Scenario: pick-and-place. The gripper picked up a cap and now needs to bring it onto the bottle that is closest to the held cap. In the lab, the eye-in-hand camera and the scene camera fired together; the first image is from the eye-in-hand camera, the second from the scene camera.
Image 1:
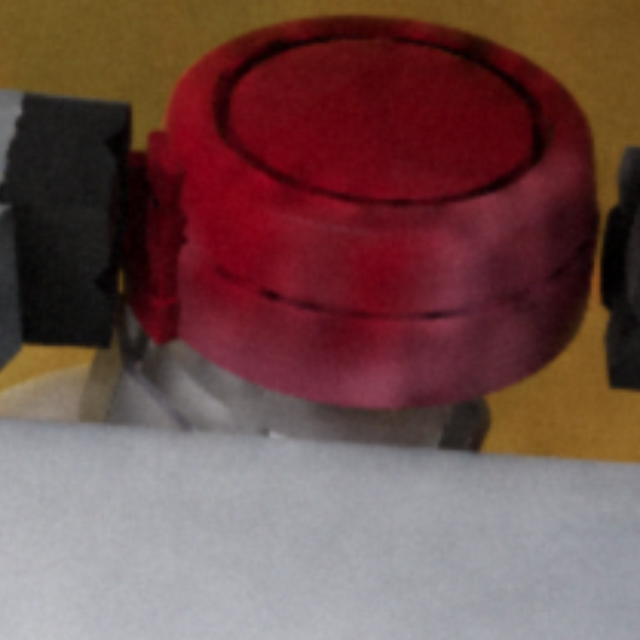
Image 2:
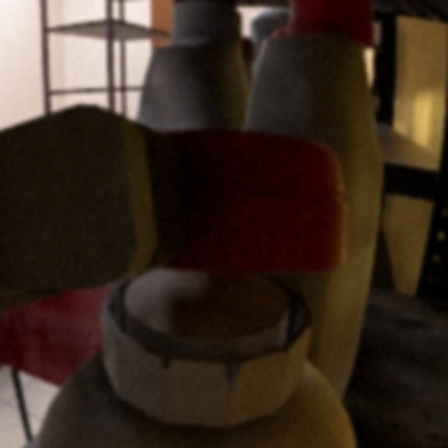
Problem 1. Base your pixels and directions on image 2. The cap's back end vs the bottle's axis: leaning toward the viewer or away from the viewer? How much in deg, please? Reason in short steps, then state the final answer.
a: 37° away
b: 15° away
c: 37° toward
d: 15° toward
Bottom at (215, 253)
10 mm back along its center line: (217, 196)
If it were straight, that would be at (218, 198)
The difference has a component of 3.7 px away from the viewer
At about 1.43 px/mm, that's 3.7 / 1.43 = 2.6 mm
Its back end leans asin(2.6 / 10) = 15° that way, so its bottom points toward the viewer
=> b
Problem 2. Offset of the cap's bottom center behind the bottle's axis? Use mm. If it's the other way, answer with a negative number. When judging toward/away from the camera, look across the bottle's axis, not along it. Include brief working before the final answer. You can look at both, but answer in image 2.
Image 2: bottom at (215, 253), bottle at (207, 295)
Image 1: bottom at (356, 272), bottle at (310, 350)
Let g be the gap along the axis, d the offset away from image 2's camera, and s the offset to the right in image 2
s ≈ 1.2 mm
In image 2 it looks 7.2 mm out along the axis: 0.89 g + 0.45 d = 7.2
In image 1 it looks 1.4 mm across the axis (right is positive): -0.9 d - 0.43 s = 1.4
Solving: g = 9.2 mm, d = -2.1 mm
=> -2.1
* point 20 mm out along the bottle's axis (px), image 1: (376, 184)
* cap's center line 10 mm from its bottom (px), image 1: (364, 187)
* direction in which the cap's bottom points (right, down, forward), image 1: [-0.08, 0.81, 0.58]
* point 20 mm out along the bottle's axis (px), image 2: (211, 190)
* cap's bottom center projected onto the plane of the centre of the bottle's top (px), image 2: (213, 300)
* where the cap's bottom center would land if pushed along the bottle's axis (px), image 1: (327, 345)
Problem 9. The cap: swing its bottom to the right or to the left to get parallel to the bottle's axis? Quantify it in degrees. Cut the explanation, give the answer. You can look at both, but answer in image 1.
14° left
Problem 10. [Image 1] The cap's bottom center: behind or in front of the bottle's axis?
behind
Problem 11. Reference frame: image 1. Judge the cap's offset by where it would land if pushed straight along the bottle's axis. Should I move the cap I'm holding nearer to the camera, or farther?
I should move it nearer.
